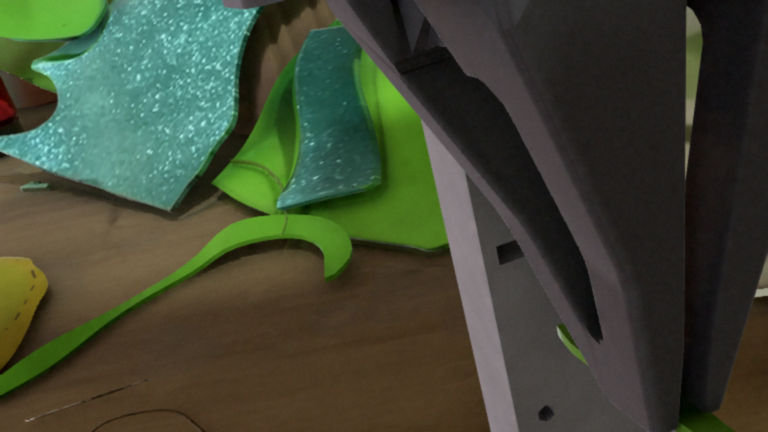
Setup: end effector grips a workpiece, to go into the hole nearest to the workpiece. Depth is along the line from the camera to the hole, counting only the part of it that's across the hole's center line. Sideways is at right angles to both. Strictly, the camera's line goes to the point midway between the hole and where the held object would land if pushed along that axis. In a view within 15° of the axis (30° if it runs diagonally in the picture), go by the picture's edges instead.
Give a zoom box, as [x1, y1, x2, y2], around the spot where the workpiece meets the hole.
[440, 220, 590, 370]
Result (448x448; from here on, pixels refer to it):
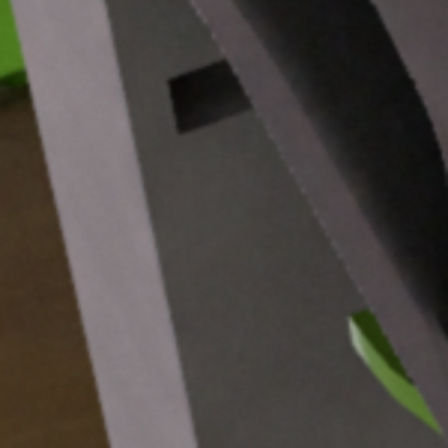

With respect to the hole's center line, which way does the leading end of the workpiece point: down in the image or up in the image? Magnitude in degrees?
7° down
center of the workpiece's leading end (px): [364, 324]
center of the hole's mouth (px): [225, 88]
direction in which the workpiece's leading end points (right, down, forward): [-0.36, -0.24, 0.90]
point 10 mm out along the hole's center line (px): [292, 152]
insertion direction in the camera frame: [-0.29, -0.36, 0.89]
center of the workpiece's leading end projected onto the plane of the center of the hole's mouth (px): [209, 167]
